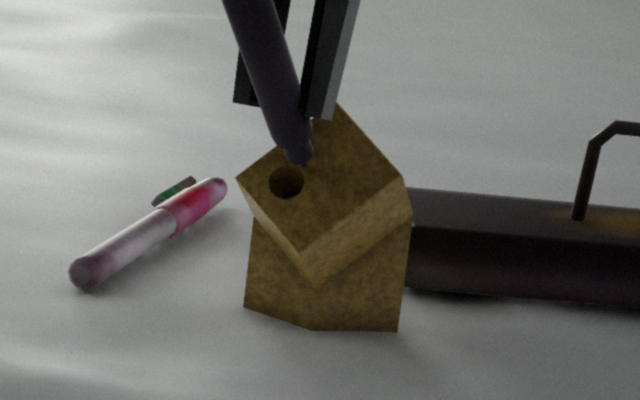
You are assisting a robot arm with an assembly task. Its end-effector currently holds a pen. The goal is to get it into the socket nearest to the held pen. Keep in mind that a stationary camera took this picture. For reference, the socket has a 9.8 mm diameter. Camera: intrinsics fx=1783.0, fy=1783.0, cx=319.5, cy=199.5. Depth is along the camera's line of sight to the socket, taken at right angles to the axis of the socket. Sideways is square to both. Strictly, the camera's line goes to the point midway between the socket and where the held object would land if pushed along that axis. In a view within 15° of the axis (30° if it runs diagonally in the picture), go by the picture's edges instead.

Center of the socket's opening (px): (286, 182)
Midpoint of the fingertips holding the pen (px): (283, 107)
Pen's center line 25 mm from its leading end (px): (289, 123)
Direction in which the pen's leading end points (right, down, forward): [0.14, 0.42, 0.90]
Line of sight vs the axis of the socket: 26°
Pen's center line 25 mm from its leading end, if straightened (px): (287, 125)
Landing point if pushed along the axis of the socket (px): (304, 167)
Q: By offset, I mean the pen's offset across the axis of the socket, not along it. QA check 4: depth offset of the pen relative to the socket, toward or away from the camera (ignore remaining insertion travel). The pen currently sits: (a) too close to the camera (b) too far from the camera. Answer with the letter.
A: b
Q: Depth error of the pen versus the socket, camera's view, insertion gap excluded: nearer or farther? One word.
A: farther
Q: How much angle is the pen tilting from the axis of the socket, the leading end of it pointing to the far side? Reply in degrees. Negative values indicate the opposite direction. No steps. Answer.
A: -1
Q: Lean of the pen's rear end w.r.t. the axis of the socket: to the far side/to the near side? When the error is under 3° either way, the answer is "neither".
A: neither
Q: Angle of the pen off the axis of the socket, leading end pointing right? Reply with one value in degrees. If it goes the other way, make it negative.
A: -1
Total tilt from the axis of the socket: 2°
